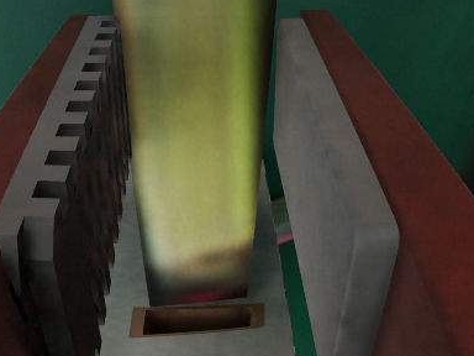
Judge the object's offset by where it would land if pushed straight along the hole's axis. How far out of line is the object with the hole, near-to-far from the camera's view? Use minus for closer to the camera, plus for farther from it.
+5 mm
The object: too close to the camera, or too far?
Too far
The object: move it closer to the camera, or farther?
Closer
